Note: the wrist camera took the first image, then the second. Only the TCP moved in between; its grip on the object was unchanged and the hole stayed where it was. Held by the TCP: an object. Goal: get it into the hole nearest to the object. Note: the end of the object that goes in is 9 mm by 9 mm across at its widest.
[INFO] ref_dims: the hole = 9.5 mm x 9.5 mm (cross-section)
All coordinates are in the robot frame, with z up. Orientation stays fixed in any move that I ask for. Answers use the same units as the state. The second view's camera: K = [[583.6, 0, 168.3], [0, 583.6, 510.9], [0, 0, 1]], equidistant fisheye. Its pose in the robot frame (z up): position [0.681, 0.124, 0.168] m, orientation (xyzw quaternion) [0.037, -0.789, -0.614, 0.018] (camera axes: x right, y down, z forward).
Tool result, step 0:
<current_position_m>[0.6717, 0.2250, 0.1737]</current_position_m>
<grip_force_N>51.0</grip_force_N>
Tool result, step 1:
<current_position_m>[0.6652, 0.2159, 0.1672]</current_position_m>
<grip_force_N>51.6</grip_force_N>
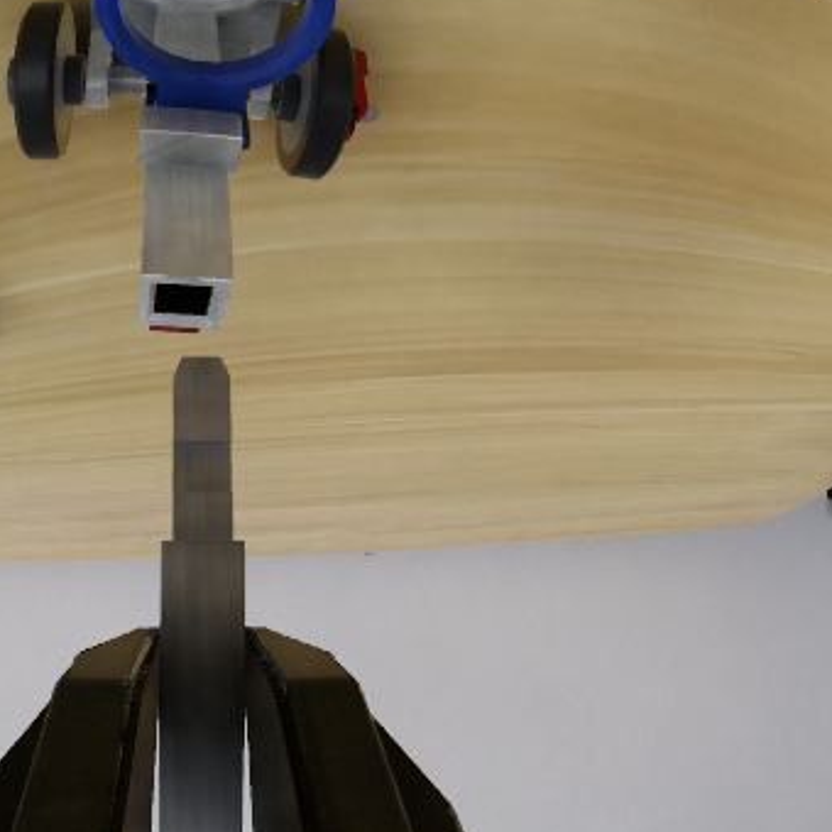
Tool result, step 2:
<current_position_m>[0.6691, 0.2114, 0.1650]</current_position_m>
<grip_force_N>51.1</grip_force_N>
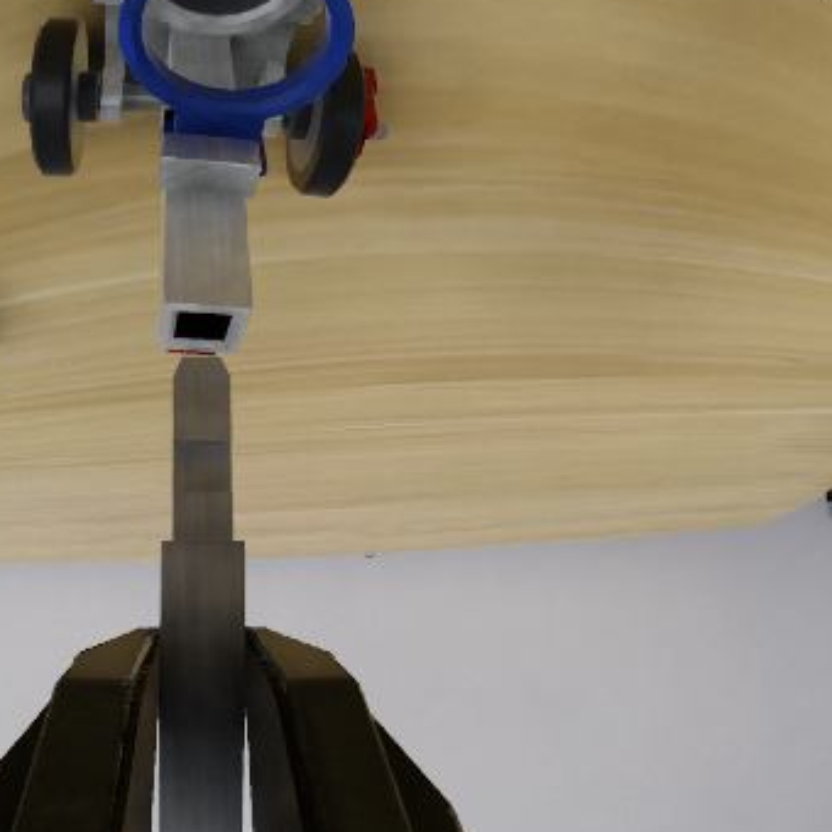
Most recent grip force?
51.1 N
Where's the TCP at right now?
[0.6691, 0.2114, 0.1650]
